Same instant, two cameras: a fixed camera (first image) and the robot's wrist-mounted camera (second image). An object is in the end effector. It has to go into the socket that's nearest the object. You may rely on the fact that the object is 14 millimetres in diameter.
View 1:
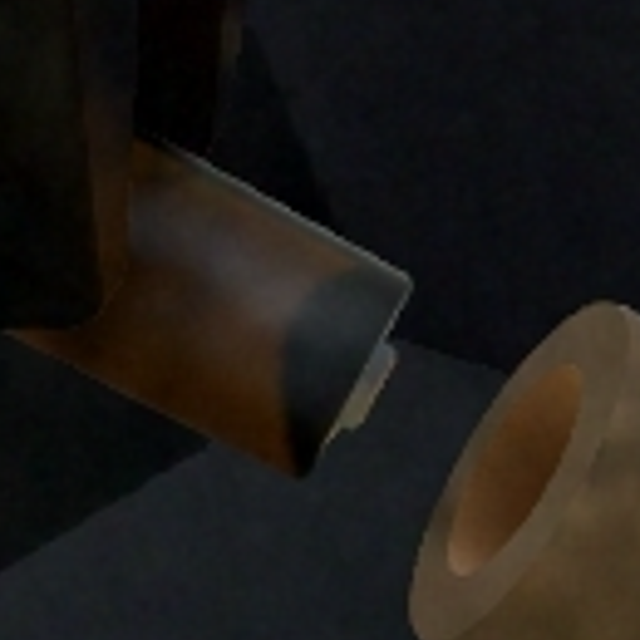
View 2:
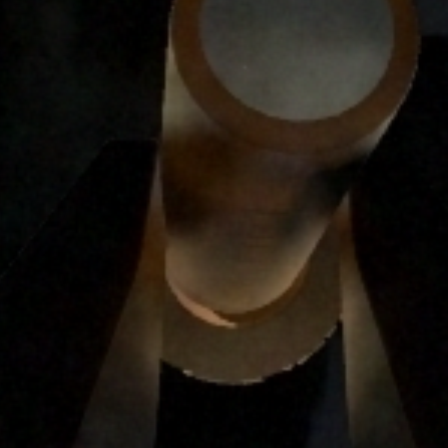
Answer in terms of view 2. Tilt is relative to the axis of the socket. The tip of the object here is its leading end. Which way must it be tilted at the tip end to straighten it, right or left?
right
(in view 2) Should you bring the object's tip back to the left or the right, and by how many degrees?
The right, 8°
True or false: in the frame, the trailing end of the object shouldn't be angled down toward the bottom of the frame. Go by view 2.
False
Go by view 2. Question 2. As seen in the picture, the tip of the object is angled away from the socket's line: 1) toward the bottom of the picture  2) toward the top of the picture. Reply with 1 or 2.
1
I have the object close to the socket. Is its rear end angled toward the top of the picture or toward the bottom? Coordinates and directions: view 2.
Top
